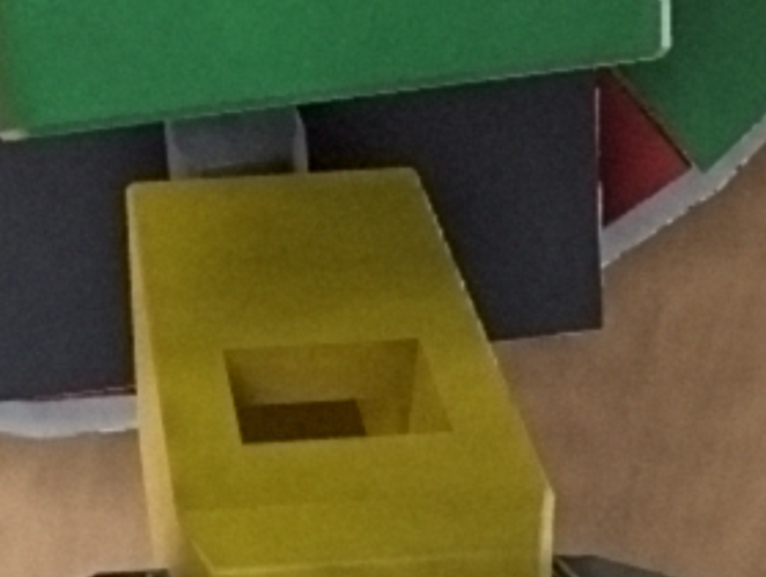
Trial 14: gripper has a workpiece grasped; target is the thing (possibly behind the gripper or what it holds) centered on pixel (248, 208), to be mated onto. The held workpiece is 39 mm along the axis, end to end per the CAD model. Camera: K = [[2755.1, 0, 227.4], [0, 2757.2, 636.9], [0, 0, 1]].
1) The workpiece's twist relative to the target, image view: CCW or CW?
CW

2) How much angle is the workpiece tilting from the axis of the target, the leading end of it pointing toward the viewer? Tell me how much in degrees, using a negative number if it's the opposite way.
1

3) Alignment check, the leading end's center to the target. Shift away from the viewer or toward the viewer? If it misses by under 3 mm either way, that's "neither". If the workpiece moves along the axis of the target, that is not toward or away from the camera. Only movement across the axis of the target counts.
Toward
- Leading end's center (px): [274, 308]
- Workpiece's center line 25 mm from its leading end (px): [333, 537]
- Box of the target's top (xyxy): [184, 144, 311, 270]
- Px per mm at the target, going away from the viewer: 19.3
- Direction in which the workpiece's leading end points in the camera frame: [-0.08, -0.48, 0.87]
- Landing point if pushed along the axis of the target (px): [269, 292]
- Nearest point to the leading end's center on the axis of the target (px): [252, 223]
